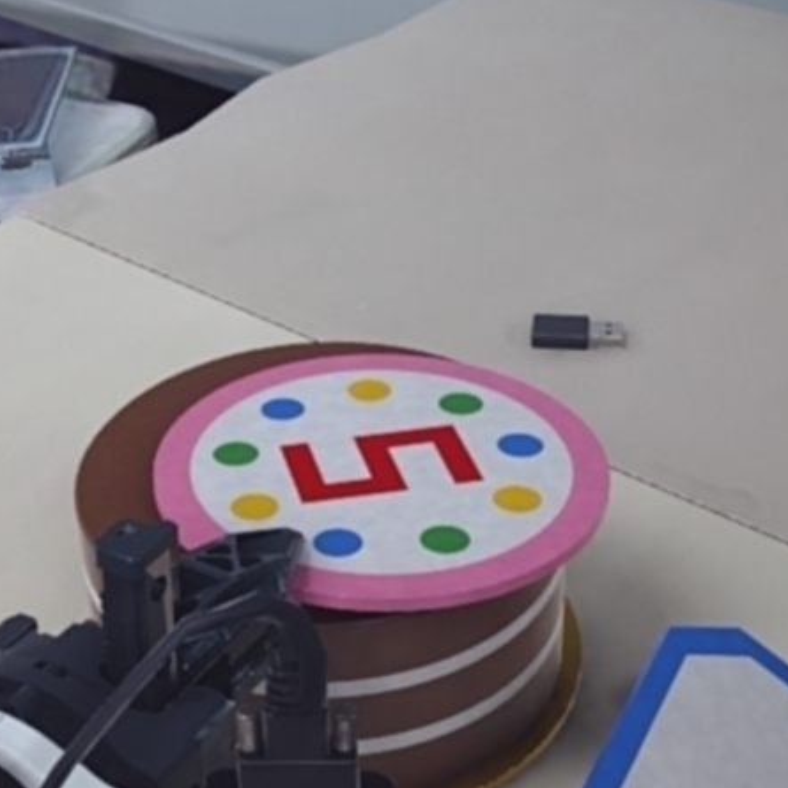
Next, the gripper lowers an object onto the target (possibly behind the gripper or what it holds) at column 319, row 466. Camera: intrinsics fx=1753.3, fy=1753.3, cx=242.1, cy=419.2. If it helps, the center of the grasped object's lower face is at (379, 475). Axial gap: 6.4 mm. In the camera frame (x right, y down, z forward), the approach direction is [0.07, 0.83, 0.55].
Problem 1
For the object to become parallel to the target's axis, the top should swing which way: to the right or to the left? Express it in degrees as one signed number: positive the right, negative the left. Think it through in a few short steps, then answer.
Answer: Lower end at (379, 475)
10 mm back along its center line: (380, 444)
If it were straight, that would be at (379, 445)
The difference has a component of 1.3 px to the right
At about 3.69 px/mm, that's 1.3 / 3.69 = 0.4 mm
Its top leans asin(0.4 / 10) = 2° that way, so its lower end points to the left
Answer: -2
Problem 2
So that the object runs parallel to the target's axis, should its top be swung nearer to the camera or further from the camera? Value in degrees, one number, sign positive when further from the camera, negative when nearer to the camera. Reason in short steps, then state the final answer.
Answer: If it were straight, the object would be seen about 55° from end-on
It's seen about 57° from end-on
Its top leans 57 - 55 = 2° further from the camera, so its lower end points nearer to the camera
Answer: -2
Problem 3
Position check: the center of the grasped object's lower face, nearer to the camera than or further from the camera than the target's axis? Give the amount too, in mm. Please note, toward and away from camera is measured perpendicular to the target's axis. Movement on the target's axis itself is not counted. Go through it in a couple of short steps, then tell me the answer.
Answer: Lower end at (379, 475), target at (319, 466)
Gap along the axis ≈ 6.4 mm
Pushed straight on, it lands at (380, 493)
Its miss has a component of 29.6 px nearer to the camera
Scale that way ≈ 2.07 px/mm
Offset = 29.6 / 2.07 = 14.3 mm
Answer: 14.3 mm nearer
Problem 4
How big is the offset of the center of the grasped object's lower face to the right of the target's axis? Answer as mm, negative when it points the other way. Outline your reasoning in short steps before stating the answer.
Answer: Lower end at (379, 475), target at (319, 466)
Gap along the axis ≈ 6.4 mm
Pushed straight on, it lands at (380, 493)
Its miss has a component of 60.0 px to the right
Scale that way ≈ 3.57 px/mm
Offset = 60.0 / 3.57 = 16.8 mm
Answer: +16.8
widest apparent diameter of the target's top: 497 px
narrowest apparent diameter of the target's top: 284 px
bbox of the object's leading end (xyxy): [155, 365, 608, 611]
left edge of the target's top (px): (74, 475)
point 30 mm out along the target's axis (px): (314, 377)
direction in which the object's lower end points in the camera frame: [0.03, 0.86, 0.51]
